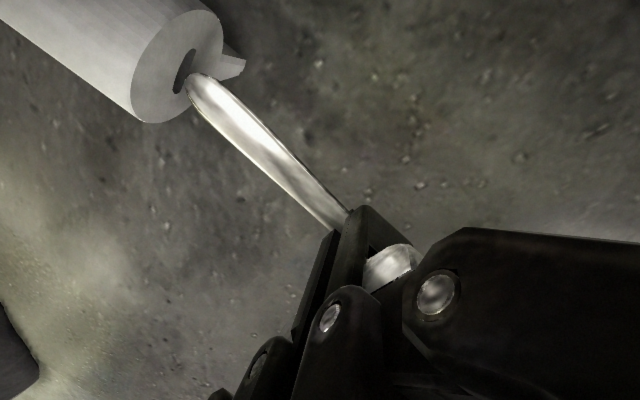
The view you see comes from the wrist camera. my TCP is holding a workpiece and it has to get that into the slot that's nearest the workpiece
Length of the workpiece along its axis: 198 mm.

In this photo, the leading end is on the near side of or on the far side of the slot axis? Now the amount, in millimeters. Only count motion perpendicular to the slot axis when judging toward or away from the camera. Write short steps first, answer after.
Leading end at (188, 78), slot at (182, 72)
Gap along the axis ≈ 1.1 mm
Pushed straight in, it lands at (184, 76)
Its miss has a component of 3.8 px to the far side
Scale that way ≈ 1.95 px/mm
Offset = 3.8 / 1.95 = 1.9 mm
Answer: 1.9 mm to the far side

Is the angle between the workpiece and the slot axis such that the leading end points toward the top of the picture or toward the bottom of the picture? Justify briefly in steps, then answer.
Leading end at (188, 78)
50 mm back along its center line: (317, 197)
If it were straight, that would be at (326, 185)
The difference has a component of 15.0 px toward the bottom of the picture
At about 3.25 px/mm, that's 15.0 / 3.25 = 4.6 mm
Its back end leans asin(4.6 / 50) = 5° that way, so its leading end points toward the top of the picture
Answer: Up

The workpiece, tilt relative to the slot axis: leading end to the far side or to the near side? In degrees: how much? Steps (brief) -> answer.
If it were straight, the workpiece would be seen about 64° from end-on
It's seen about 63° from end-on
Its back end leans 64 - 63 = 1° to the near side, so its leading end points to the far side
Answer: 1° to the far side
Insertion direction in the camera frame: [-0.79, -0.60, -0.14]
